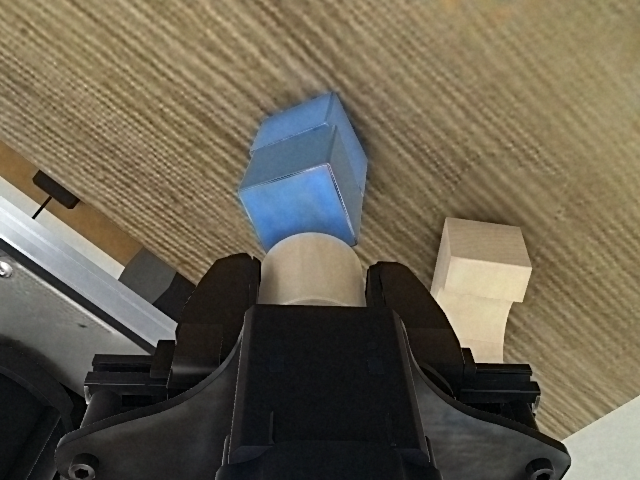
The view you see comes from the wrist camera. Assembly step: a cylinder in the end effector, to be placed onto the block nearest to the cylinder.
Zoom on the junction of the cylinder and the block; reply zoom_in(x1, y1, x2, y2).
zoom_in(200, 160, 450, 410)
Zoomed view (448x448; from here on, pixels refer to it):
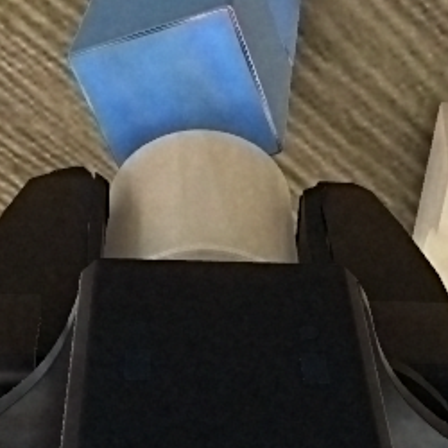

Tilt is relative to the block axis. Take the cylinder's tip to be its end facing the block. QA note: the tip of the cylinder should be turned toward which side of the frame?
Right

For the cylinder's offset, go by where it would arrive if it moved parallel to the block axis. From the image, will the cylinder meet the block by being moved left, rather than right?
Yes

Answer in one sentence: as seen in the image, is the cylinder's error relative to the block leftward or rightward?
Its error is rightward.

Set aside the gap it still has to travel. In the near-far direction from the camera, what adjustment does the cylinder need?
Move it nearer the camera.

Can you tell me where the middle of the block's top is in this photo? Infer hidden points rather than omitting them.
(177,104)

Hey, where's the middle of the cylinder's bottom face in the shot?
(199,205)

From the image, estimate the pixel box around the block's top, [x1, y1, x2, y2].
[61, 4, 289, 195]

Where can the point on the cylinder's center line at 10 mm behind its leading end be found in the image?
(200,242)

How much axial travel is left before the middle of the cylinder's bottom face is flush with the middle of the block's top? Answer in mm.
17 mm

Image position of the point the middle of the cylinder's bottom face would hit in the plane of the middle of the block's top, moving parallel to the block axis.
(210,150)

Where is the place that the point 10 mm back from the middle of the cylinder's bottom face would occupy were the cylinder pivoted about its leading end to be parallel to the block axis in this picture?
(192,241)
